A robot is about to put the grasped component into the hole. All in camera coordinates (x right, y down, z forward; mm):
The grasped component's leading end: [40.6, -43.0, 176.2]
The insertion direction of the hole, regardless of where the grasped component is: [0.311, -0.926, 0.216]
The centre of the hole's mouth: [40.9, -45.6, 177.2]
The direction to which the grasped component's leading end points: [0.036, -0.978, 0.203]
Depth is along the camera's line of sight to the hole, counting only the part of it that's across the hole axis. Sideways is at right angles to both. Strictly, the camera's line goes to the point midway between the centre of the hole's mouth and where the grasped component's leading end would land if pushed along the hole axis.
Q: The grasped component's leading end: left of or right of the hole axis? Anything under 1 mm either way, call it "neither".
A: neither
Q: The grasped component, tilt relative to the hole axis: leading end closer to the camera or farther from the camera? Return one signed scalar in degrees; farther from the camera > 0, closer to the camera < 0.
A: -3
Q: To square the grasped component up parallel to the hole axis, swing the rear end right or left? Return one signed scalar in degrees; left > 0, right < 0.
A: 16
